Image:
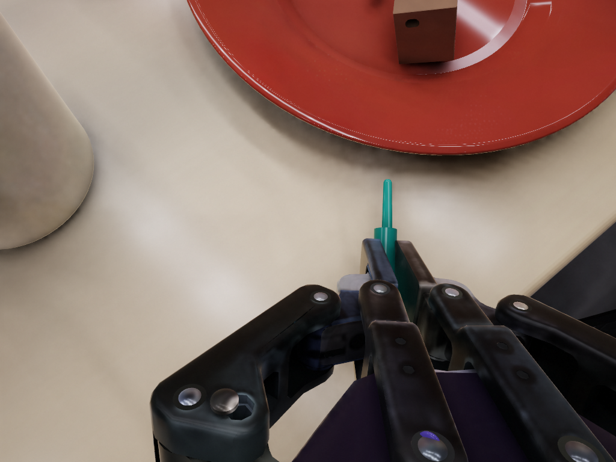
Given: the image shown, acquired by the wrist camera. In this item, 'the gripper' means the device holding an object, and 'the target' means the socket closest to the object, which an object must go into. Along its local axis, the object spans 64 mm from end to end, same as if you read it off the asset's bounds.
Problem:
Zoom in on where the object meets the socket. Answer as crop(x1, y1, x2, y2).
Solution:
crop(290, 0, 580, 290)
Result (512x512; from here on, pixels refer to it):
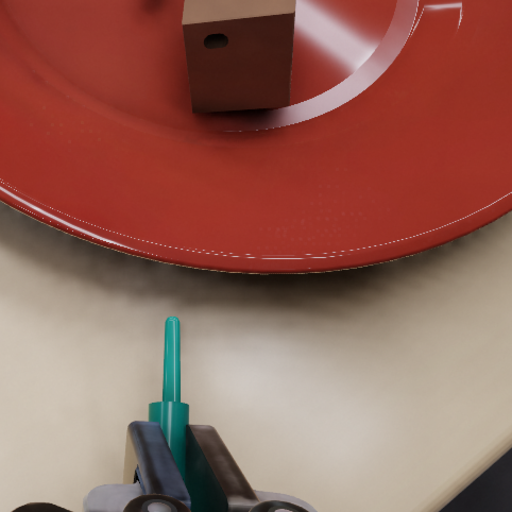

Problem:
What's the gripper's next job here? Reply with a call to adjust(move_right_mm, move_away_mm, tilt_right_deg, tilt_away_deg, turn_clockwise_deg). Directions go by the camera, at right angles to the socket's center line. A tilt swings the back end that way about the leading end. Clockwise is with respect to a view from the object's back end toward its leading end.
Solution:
adjust(3.7, -0.3, -5, -7, 0)
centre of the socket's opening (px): x=215, y=41
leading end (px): x=172, y=317
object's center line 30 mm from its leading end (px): x=170, y=438
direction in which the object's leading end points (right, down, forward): [0.05, -0.98, 0.18]
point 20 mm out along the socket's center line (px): x=209, y=100
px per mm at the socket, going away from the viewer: 2.9
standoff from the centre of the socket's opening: 83.9 mm
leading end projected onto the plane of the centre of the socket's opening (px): x=202, y=41
